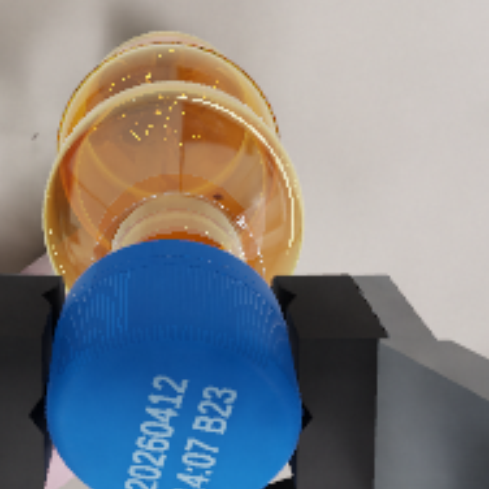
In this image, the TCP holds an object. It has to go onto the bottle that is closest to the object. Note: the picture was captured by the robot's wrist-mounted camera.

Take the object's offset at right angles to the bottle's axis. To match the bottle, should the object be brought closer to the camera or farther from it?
Farther

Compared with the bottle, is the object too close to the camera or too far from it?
Too close

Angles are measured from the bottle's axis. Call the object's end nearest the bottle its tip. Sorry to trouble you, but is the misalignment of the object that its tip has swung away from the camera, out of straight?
No

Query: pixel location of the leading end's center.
(171, 329)

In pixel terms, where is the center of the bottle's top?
(177, 287)

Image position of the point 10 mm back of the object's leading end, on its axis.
(172, 398)

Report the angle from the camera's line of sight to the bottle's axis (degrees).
28

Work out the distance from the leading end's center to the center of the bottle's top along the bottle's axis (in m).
0.032

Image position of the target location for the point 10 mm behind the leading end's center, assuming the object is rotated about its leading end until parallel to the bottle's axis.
(173, 380)

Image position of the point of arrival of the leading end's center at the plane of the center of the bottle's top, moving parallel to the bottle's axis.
(166, 225)
